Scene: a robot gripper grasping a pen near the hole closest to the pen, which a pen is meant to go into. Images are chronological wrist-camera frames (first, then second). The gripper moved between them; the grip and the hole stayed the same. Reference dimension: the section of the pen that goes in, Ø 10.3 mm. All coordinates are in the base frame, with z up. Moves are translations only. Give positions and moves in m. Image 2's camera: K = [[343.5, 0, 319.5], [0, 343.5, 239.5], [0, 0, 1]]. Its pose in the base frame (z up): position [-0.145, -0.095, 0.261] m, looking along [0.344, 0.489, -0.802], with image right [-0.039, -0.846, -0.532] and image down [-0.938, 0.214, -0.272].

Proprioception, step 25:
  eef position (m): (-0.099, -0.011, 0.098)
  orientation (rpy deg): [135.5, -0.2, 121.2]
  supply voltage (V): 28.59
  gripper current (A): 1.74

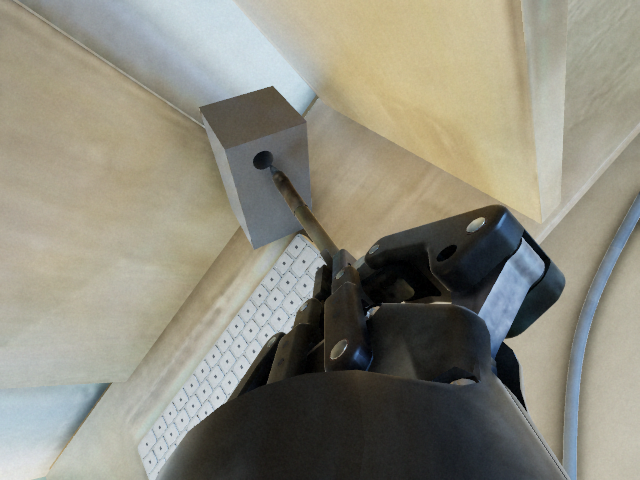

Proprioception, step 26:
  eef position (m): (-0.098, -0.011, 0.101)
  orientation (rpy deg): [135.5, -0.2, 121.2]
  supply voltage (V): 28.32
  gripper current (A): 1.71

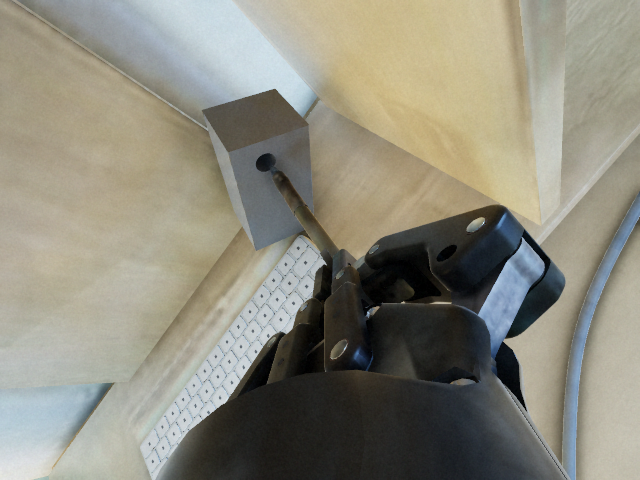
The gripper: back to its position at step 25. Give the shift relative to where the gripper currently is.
(-0.001, 0.000, -0.003)
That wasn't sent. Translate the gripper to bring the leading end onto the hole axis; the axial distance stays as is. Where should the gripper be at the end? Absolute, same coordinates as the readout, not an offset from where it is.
(-0.098, -0.011, 0.105)
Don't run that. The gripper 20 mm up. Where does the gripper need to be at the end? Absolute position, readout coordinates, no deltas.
(-0.098, -0.011, 0.121)
